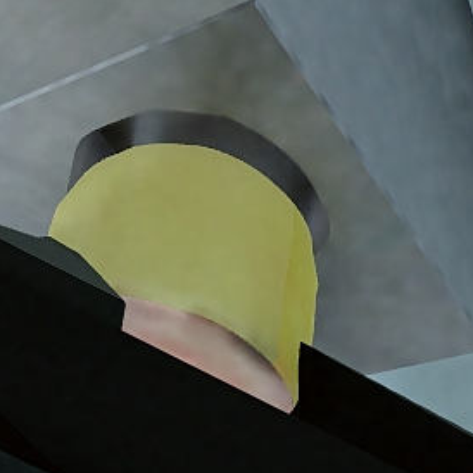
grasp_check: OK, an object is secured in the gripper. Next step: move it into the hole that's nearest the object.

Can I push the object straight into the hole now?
Yes. It's lined up and straight, so slide it straight in.
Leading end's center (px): (191, 220)
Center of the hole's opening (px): (194, 208)
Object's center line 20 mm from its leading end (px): (165, 322)
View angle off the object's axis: 46°
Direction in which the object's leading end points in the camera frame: [0.24, -0.65, 0.73]
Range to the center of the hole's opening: 17.7 cm
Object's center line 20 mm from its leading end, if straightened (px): (165, 323)
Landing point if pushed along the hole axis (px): (193, 209)
